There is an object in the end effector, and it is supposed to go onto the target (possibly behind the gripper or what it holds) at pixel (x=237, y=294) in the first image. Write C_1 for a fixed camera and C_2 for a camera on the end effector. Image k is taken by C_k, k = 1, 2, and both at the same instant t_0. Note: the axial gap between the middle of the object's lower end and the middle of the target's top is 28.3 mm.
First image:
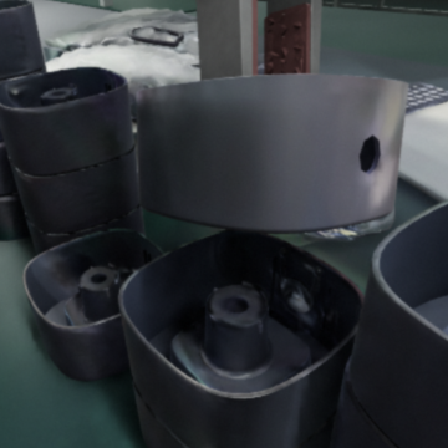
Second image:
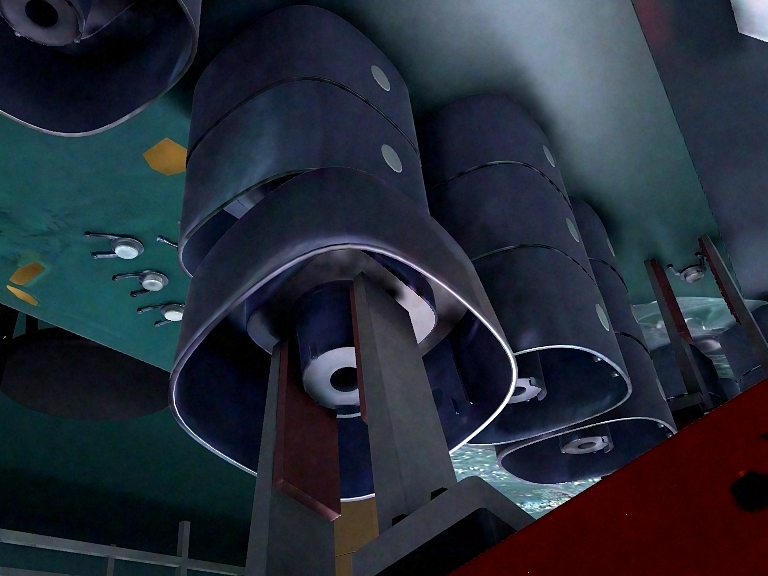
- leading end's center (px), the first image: (259, 207)
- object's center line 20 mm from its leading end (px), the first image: (261, 153)
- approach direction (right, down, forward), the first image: [0.09, 0.83, 0.55]
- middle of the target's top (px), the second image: (309, 259)
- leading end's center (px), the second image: (336, 297)
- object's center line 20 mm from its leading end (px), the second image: (341, 337)
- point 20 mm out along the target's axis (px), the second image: (311, 305)
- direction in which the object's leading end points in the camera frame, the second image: [-0.13, -0.58, 0.81]
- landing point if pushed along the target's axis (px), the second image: (332, 227)
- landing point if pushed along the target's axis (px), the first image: (256, 267)
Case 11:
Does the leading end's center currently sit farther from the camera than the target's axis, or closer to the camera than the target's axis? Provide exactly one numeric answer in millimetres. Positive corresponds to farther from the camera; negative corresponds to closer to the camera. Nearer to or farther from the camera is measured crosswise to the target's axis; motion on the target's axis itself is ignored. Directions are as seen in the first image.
18
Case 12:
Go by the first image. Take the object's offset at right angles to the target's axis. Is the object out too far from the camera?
Yes
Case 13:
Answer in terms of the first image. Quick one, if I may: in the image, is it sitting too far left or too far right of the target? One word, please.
right
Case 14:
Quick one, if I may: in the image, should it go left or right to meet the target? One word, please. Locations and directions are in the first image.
left
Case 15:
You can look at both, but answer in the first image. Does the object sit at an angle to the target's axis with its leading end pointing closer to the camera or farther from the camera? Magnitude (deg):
21 degrees closer
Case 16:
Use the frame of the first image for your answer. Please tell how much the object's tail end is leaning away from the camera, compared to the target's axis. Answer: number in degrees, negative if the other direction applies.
21
